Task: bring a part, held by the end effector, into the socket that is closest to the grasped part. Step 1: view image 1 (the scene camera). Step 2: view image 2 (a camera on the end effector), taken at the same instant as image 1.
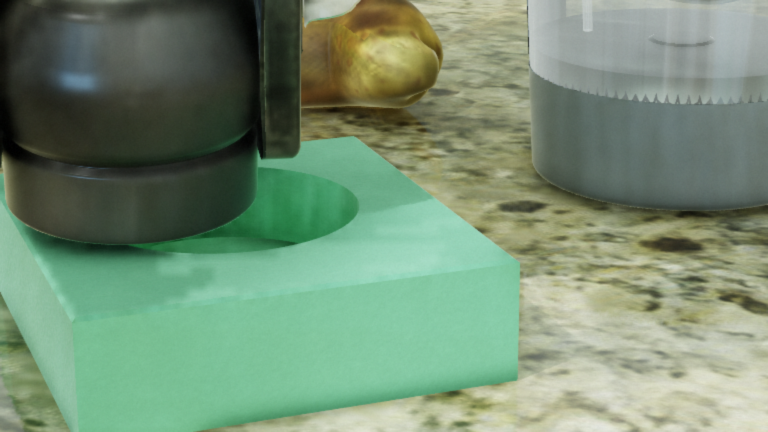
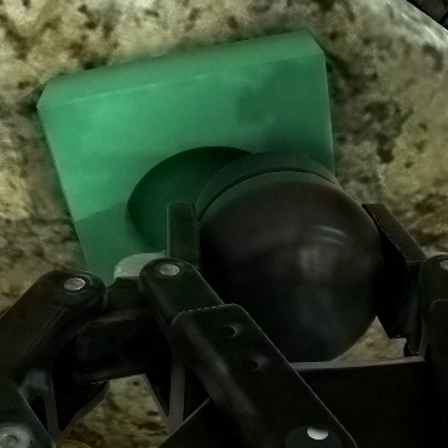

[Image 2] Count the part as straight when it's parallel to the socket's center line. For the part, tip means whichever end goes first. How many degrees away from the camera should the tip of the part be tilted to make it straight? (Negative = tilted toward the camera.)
-5°
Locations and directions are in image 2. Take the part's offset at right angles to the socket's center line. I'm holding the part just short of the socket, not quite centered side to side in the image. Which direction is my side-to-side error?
Rightward.
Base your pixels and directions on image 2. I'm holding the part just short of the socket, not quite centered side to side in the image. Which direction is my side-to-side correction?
Leftward.
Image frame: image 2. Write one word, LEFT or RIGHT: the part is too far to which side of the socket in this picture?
RIGHT
